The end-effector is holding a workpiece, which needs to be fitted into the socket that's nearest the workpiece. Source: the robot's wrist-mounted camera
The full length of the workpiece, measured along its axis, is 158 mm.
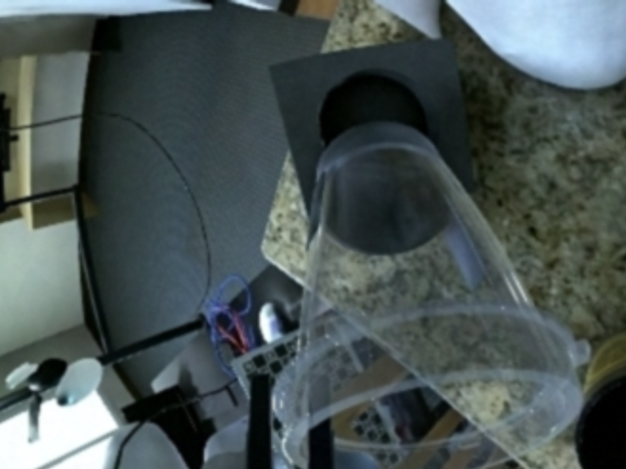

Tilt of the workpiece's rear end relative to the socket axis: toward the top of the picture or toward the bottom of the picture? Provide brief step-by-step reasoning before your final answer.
Leading end at [379, 175]
50 mm back along its center line: [393, 228]
If it were straight, that would be at [392, 190]
The difference has a component of 39.7 px toward the bottom of the picture
At about 2.03 px/mm, that's 39.7 / 2.03 = 19.6 mm
Its rear end leans asin(19.6 / 50) = 23° that way, so its leading end points toward the top of the picture
So: down

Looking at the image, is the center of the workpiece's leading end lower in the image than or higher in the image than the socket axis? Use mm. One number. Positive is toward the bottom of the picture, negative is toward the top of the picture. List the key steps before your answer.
Leading end at [379, 175], socket at [379, 125]
Gap along the axis ≈ 29.9 mm
Pushed straight in, it lands at [374, 169]
Its miss has a component of 44.5 px toward the bottom of the picture
Scale that way ≈ 1.49 px/mm
Offset = 44.5 / 1.49 = 29.9 mm
So: 29.9

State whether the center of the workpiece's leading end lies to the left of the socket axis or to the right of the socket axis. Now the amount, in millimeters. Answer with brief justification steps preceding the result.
Leading end at [379, 175], socket at [379, 125]
Gap along the axis ≈ 29.9 mm
Pushed straight in, it lands at [374, 169]
Its miss has a component of 3.9 px to the left
Scale that way ≈ 1.56 px/mm
Offset = 3.9 / 1.56 = 2.5 mm
So: 2.5 mm left

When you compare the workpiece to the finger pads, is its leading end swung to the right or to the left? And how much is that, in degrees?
0°

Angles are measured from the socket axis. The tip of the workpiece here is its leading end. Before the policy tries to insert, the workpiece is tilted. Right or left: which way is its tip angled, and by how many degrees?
Left, 2 degrees

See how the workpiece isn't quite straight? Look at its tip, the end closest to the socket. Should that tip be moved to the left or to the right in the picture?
Right

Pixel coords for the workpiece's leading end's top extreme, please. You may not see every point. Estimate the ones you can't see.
[386, 120]

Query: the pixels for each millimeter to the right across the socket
1.6
